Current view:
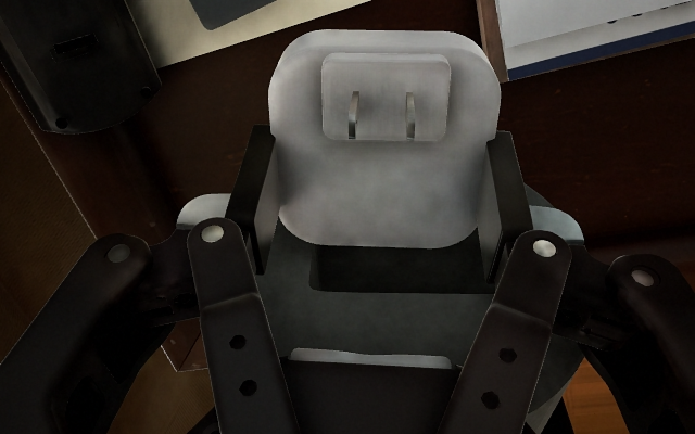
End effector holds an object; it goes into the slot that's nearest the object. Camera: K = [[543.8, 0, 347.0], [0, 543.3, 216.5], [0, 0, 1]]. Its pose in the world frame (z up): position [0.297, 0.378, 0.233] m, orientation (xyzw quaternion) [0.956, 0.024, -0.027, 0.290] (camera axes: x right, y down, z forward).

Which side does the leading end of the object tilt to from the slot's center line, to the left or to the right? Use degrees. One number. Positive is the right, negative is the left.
-1
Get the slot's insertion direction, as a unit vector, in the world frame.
[0.05, -0.97, -0.23]
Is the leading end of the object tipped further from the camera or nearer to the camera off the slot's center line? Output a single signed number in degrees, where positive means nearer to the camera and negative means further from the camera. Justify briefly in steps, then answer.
If it were straight, the object would be seen about 42° from end-on
It's seen about 53° from end-on
Its back end leans 53 - 42 = 11° further from the camera, so its leading end points nearer to the camera
Answer: 11
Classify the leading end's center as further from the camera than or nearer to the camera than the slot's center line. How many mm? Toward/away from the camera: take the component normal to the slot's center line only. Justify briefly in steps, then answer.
Leading end at (376, 229), slot at (412, 262)
Gap along the axis ≈ 3.5 mm
Pushed straight in, it lands at (376, 236)
Its miss has a component of 23.7 px further from the camera
Scale that way ≈ 2.48 px/mm
Offset = 23.7 / 2.48 = 9.6 mm
Answer: 9.6 mm further
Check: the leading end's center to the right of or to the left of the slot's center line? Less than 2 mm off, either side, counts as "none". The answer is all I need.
left
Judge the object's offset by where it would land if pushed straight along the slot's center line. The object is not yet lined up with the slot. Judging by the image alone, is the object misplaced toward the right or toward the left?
Toward the left
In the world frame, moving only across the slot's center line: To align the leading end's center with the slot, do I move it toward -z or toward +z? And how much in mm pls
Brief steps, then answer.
Move to the right ≈ 11.4 mm, along [1.00, 0.05, 0.03]
Move further from the camera ≈ -9.6 mm, along [0.02, 0.24, -0.97]
z: 11.4 × 0.03 + -9.6 × -0.97 = 9.7 mm
Answer: 9.7 mm +z
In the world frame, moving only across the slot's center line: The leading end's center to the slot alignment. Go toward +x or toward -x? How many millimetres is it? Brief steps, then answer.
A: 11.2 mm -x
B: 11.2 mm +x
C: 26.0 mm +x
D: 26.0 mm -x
Move to the right ≈ 11.4 mm, along [1.00, 0.05, 0.03]
Move further from the camera ≈ -9.6 mm, along [0.02, 0.24, -0.97]
x: 11.4 × 1.0 + -9.6 × 0.02 = 11.2 mm
Answer: B
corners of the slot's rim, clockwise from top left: (314, 231), (510, 235), (522, 297), (306, 291)
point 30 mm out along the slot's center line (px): (417, 192)
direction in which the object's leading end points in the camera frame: [0.00, 0.82, 0.58]
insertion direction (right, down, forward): [0.04, 0.68, 0.73]
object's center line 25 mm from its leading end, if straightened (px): (376, 170)
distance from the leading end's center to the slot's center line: 14.9 mm
